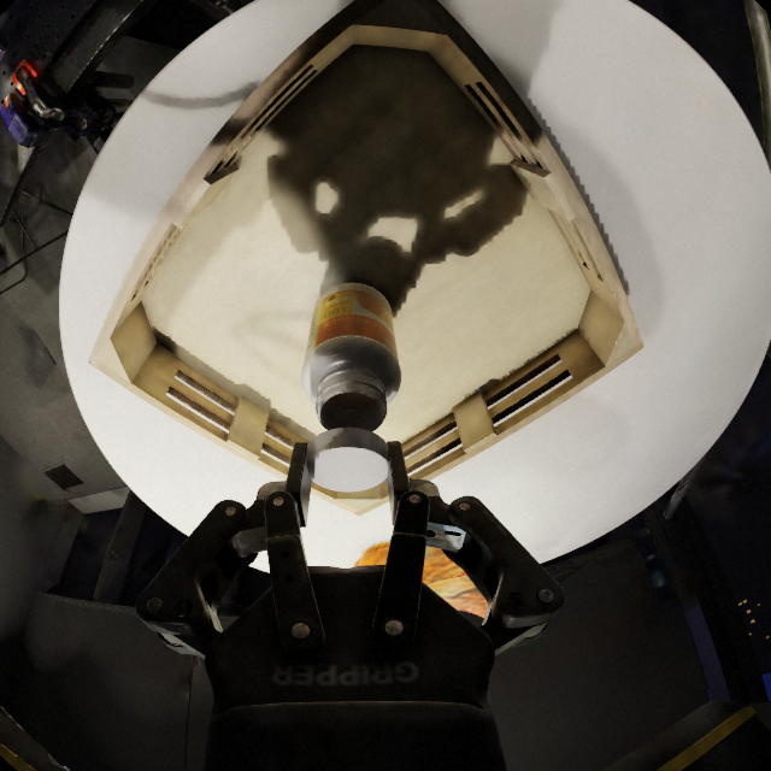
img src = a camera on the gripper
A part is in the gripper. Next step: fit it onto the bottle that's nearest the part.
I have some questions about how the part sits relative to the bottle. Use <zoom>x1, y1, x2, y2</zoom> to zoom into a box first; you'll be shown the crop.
<zoom>290, 370, 430, 510</zoom>
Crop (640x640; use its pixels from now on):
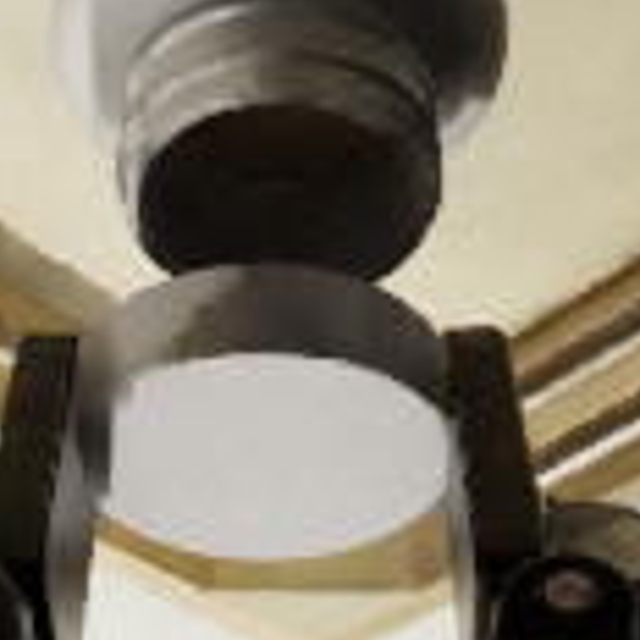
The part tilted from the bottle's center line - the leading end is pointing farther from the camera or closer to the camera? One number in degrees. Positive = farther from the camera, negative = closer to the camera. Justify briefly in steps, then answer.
If it were straight, the part would be seen about 52° from end-on
It's seen about 55° from end-on
Its back end leans 55 - 52 = 3° farther from the camera, so its leading end points closer to the camera
Final answer: -3
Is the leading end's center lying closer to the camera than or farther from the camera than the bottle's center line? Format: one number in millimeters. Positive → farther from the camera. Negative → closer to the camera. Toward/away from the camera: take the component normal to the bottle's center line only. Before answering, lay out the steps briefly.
Leading end at (263, 381), bottle at (279, 208)
Gap along the axis ≈ 18.4 mm
Pushed straight on, it lands at (264, 256)
Its miss has a component of 48.0 px farther from the camera
Scale that way ≈ 6.02 px/mm
Offset = 48.0 / 6.02 = 8.0 mm
Final answer: 8.0
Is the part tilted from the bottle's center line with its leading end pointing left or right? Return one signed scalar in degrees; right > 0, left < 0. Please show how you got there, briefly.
Leading end at (263, 381)
10 mm back along its center line: (264, 459)
If it were straight, that would be at (263, 457)
The difference has a component of 0.8 px right
At about 9.61 px/mm, that's 0.8 / 9.61 = 0.1 mm
Its back end leans asin(0.1 / 10) = 1° that way, so its leading end points left
Final answer: -1
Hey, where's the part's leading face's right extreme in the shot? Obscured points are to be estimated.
(451, 380)
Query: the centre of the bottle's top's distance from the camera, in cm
18.9 cm
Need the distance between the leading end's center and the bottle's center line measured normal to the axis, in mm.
8.1
